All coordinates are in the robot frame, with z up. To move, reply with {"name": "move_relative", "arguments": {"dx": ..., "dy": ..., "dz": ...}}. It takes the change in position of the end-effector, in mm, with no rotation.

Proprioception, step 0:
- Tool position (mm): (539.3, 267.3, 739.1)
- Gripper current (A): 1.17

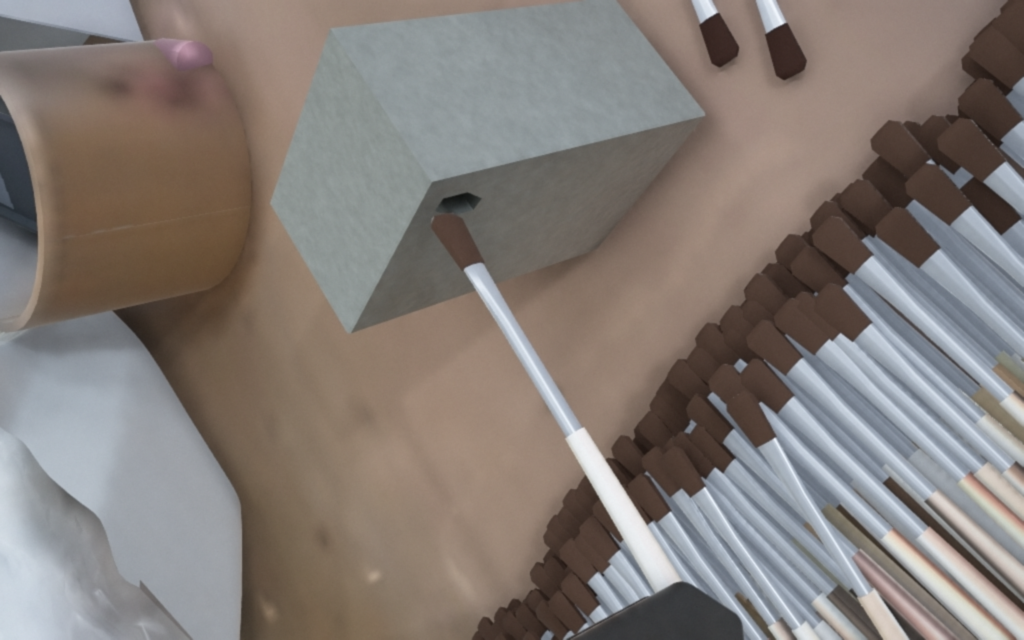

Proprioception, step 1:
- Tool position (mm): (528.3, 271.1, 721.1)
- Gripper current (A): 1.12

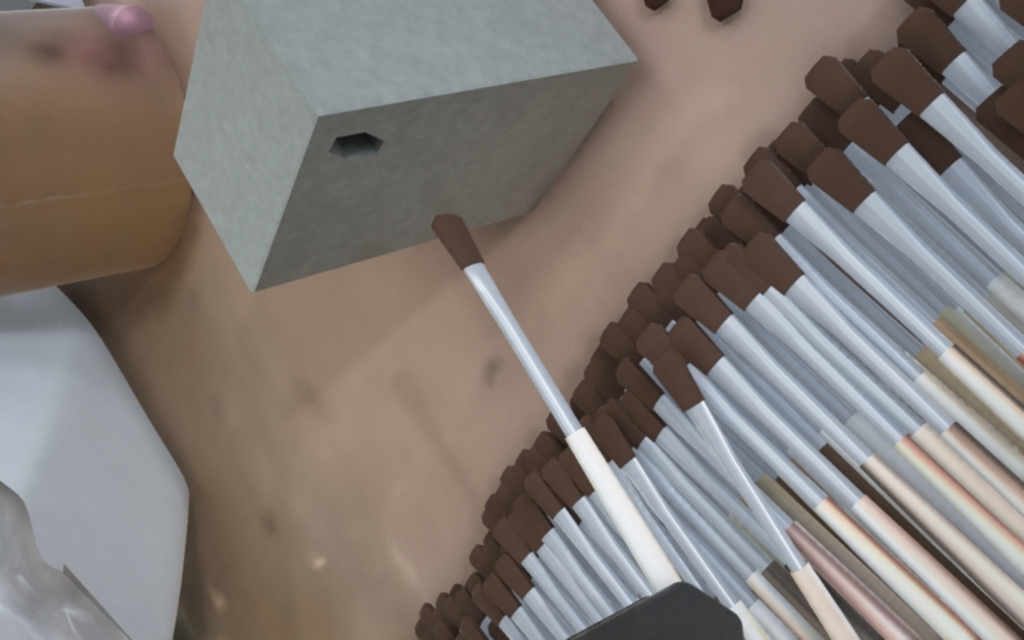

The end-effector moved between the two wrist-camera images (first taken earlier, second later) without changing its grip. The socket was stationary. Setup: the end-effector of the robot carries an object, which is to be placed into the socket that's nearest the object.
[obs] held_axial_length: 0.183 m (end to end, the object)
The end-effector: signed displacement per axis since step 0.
(-11.0, 3.8, -18.0)
